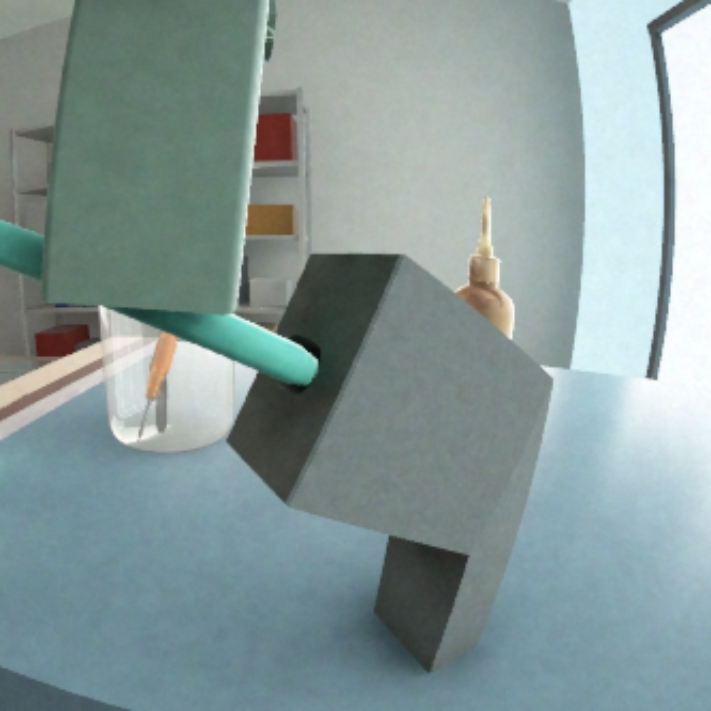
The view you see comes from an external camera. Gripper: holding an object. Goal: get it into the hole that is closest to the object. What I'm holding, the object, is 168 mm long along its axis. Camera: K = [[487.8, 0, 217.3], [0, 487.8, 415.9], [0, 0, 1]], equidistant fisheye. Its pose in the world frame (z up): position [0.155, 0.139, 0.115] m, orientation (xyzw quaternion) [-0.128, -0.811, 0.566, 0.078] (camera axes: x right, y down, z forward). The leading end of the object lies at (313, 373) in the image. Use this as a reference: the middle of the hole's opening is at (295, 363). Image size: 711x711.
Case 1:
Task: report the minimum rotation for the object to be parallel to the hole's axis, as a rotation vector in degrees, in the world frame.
[-7, -1, 14]

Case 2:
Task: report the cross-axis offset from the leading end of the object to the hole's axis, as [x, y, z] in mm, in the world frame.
[0.0, -8.2, -0.1]

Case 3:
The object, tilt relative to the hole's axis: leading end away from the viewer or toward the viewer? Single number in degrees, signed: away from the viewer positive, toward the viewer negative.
-16

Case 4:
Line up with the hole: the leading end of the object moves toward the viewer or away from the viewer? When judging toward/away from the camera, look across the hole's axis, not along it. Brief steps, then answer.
Leading end at (313, 373), hole at (295, 363)
Gap along the axis ≈ 0.9 mm
Pushed straight in, it lands at (318, 375)
Its miss has a component of 26.1 px toward the viewer
Scale that way ≈ 3.2 px/mm
Offset = 26.1 / 3.2 = 8.2 mm
Final answer: Away

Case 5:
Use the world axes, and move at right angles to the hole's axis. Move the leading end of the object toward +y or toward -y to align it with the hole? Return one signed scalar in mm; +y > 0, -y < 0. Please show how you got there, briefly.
Move toward the bottom of the picture ≈ -0.1 mm, along [0.45, 0.03, -0.89]
Move away from the viewer ≈ 8.2 mm, along [0.01, -1.00, -0.02]
y: -0.1 × 0.03 + 8.2 × -1.0 = -8.2 mm
Final answer: -8.2
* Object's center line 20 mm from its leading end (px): (192, 319)
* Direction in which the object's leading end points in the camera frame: [0.91, 0.38, 0.14]
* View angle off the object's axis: 74°
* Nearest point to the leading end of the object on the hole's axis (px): (290, 361)
